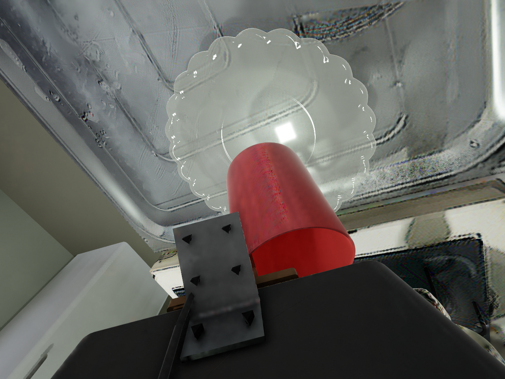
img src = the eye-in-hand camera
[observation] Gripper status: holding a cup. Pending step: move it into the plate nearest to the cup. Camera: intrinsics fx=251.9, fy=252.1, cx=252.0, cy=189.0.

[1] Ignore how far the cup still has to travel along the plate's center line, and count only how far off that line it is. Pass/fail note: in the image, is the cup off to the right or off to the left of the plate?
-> Off to the right
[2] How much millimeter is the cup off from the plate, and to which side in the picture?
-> 10 mm to the right
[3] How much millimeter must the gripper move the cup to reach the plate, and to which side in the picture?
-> 10 mm to the left
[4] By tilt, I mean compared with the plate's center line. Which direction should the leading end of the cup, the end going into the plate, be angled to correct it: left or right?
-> right
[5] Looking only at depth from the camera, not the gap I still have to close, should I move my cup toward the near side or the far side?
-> Toward the near side.
